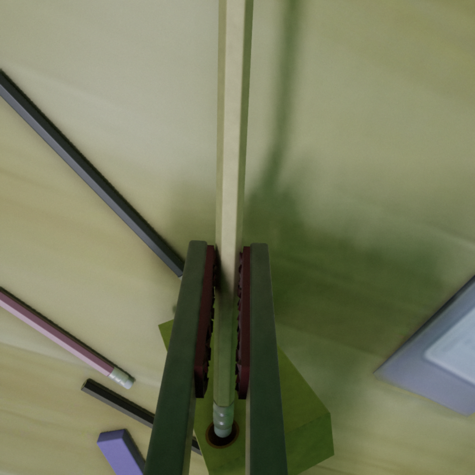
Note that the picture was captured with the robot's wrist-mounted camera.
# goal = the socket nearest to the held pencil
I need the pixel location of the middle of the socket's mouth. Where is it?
(222,432)

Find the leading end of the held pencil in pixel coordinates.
(222,430)

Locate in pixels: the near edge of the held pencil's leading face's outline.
(225,438)

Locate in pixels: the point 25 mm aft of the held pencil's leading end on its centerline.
(224,385)

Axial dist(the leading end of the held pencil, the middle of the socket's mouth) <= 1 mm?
yes

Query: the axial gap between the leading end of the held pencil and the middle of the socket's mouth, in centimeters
0.1

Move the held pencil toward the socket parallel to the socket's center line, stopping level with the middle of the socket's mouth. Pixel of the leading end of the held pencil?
(223,431)

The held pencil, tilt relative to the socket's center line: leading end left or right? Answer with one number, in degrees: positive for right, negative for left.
-12
